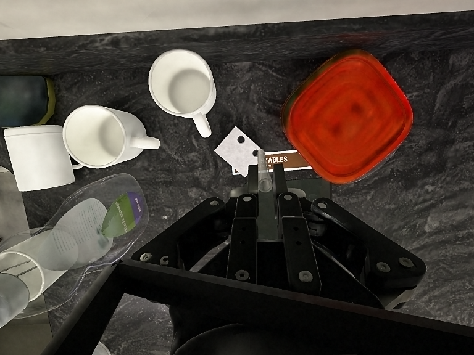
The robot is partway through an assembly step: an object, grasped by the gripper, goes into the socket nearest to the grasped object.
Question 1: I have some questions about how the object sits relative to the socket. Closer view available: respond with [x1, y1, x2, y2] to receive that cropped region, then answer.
[230, 100, 330, 200]
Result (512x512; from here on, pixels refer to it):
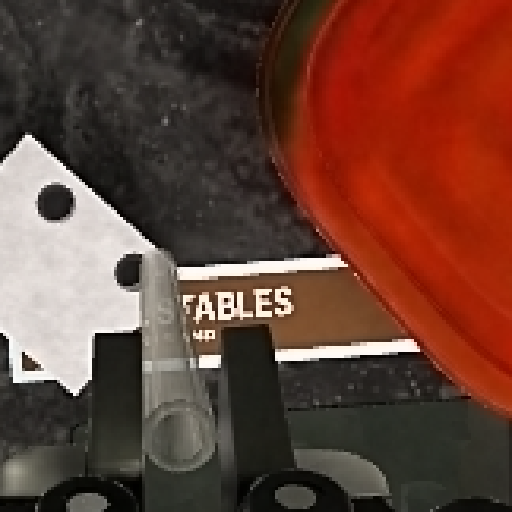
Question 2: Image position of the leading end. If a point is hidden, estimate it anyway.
[157, 265]
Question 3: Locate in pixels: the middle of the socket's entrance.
[134, 272]
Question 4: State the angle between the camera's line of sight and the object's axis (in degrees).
6 deg
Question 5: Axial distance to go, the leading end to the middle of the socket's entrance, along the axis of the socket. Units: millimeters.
Can't tell exactly from nearly end-on: about 0 to 35 mm. A side view would settle it.
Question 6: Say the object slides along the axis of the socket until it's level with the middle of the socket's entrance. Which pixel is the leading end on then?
[156, 265]
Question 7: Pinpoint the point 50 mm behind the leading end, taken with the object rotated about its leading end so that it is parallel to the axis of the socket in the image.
[179, 281]
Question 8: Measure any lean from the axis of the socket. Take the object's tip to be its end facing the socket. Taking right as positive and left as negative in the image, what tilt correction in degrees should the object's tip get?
-5°
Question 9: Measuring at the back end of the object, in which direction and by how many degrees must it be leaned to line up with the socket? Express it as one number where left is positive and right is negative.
-5°
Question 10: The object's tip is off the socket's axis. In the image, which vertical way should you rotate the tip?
Down
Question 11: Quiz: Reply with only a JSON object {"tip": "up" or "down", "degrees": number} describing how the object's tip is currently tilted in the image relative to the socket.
{"tip": "up", "degrees": 2}
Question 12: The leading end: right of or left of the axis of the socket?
right
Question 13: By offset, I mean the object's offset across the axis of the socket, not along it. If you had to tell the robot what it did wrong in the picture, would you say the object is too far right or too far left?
I'd say it's too far right.
